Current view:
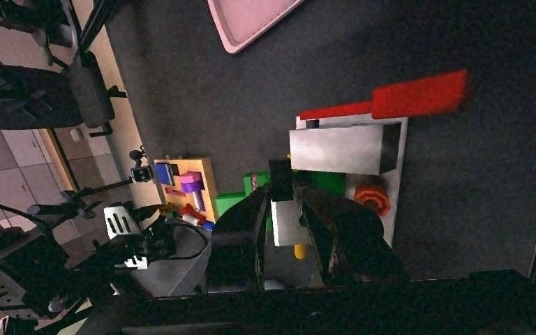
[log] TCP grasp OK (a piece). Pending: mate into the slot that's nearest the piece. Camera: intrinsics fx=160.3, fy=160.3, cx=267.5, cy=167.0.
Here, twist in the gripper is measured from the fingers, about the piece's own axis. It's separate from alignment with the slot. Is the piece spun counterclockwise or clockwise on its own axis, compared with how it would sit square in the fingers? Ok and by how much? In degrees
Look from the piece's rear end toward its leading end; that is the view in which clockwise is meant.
Can't tell exactly from this view: somewhere between 22 deg clockwise and 16 deg counterclockwise. A closer look or another angle would help.

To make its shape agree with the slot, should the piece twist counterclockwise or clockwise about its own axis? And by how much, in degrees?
Unclear from this view: probably between 30 deg clockwise and 8 deg counterclockwise. I'd look again from closer, or from another side.

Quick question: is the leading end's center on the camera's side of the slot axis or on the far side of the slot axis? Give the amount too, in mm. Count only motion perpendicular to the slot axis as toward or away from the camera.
Can't tell exactly from this view: somewhere between 22.0 mm to the camera's side and 5.0 mm to the far side. A closer look or another angle would help.

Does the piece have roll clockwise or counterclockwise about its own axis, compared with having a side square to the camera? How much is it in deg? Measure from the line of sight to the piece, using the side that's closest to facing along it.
Hard to tell from this view: somewhere between 52 deg clockwise and 15 deg clockwise. A closer look or another angle would help.

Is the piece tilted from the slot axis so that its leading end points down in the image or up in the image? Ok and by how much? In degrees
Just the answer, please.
Up, 3 deg

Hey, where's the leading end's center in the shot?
(170, 205)

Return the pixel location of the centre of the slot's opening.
(171, 204)

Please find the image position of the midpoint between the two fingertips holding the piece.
(162, 210)

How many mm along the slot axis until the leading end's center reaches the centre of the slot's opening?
Hard to tell from this far: probably 0 to 21 mm. A closer look would help.

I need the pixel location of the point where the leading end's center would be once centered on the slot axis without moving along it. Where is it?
(169, 204)

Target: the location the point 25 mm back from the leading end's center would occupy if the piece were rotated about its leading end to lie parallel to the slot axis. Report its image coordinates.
(161, 210)

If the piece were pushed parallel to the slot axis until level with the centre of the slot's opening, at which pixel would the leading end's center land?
(172, 205)
